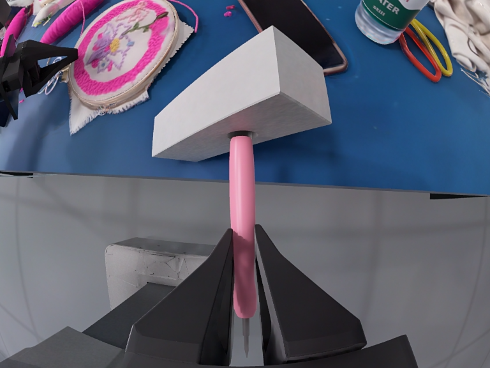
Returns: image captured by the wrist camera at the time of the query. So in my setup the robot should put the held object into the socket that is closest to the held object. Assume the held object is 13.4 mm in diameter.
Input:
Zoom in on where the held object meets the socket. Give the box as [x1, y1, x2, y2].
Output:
[170, 90, 310, 230]
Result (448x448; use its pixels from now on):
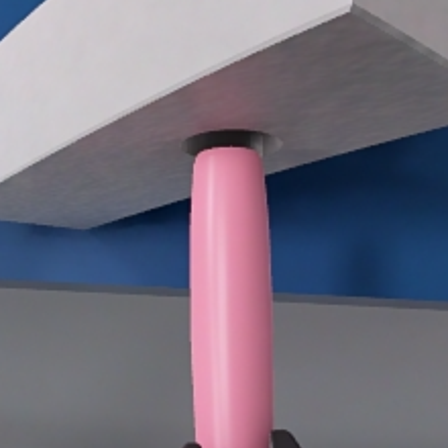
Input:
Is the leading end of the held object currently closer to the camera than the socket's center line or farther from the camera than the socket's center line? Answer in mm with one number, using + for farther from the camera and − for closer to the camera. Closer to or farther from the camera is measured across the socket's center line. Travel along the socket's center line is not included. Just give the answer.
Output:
-4.4
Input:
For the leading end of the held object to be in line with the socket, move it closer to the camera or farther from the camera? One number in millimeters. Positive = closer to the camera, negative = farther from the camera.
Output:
-4.4
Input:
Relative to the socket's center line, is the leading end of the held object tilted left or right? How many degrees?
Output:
0°
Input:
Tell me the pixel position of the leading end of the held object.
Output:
(228, 156)
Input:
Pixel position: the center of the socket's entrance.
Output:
(231, 145)
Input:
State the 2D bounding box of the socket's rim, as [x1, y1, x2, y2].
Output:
[180, 129, 282, 160]
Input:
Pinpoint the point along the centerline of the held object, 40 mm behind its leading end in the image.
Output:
(233, 395)
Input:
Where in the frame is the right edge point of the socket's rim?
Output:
(282, 145)
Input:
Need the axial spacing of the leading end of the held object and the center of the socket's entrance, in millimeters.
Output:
3.2 mm
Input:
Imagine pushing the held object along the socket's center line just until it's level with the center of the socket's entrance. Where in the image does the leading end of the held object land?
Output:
(227, 138)
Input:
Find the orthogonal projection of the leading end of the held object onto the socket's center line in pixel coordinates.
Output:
(231, 163)
